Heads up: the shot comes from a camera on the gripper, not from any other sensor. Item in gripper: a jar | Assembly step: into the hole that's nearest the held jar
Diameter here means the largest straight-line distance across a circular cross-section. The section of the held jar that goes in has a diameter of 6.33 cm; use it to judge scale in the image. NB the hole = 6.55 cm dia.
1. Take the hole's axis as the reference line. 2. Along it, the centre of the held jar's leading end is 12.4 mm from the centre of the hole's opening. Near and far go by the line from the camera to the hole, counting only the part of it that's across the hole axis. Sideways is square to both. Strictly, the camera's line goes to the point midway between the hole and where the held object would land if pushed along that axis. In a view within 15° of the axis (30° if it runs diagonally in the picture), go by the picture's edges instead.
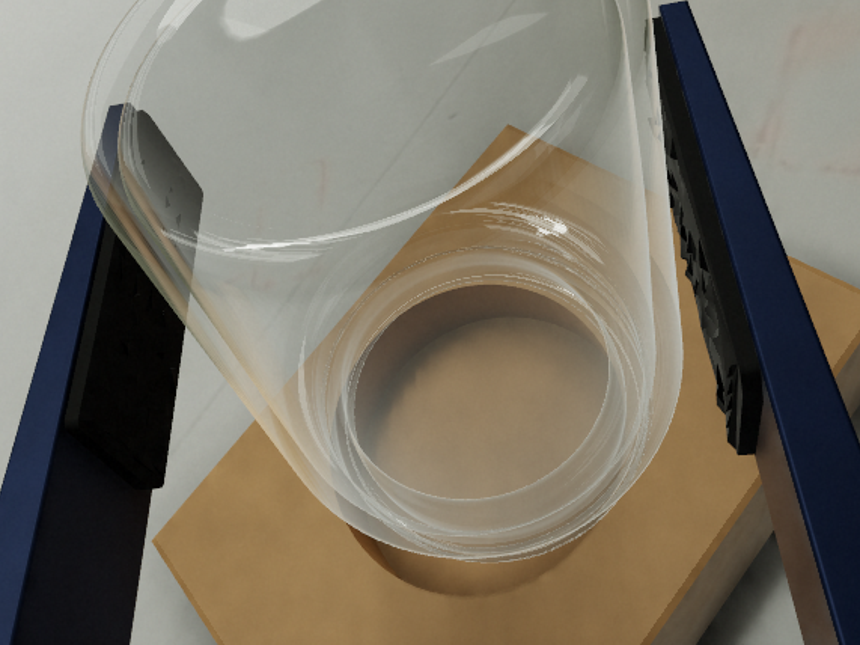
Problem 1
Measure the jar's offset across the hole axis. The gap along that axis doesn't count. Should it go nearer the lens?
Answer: No
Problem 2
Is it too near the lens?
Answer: Yes
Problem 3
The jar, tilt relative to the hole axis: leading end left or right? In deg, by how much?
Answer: left, 10°
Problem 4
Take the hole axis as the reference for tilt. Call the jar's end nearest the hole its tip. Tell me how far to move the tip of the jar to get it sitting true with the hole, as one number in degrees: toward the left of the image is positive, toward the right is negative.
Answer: -10°
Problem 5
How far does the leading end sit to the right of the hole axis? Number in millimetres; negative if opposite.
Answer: +5.9
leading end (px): (485, 400)
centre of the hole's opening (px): (467, 423)
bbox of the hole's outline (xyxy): [330, 284, 624, 596]
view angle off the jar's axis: 28°
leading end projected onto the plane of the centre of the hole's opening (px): (507, 425)
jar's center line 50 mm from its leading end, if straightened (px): (375, 273)
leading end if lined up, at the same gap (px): (444, 399)
